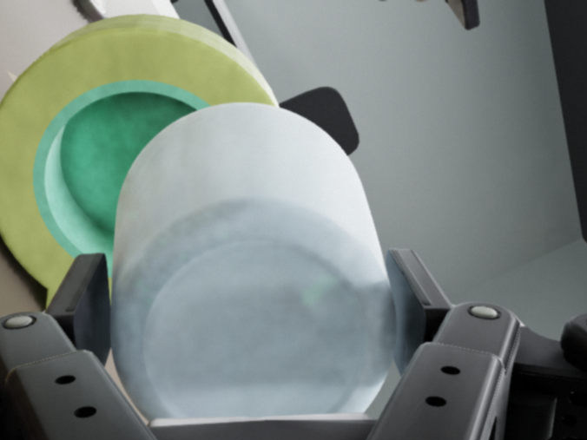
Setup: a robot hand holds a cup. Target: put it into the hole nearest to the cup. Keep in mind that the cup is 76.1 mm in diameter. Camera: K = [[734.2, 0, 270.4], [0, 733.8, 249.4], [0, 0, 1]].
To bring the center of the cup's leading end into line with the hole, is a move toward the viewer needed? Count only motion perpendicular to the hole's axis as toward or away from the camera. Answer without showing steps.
no
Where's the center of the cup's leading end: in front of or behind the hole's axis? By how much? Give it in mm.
in front, 21.3 mm
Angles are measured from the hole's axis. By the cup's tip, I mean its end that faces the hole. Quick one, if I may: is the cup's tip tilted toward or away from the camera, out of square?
Away
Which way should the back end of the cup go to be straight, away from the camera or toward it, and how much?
Away from the camera, 7 degrees.
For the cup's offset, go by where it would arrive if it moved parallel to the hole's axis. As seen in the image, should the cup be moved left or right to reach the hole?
Left
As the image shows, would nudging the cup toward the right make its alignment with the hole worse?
Yes
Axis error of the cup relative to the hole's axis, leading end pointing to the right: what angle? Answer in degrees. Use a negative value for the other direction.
1
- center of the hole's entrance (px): [143, 187]
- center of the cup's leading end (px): [243, 229]
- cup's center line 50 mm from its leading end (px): [249, 288]
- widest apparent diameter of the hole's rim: 196 px
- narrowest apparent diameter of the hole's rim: 180 px
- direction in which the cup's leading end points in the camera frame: [-0.07, -0.31, 0.95]
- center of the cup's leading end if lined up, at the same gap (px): [120, 283]
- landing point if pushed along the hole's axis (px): [234, 146]
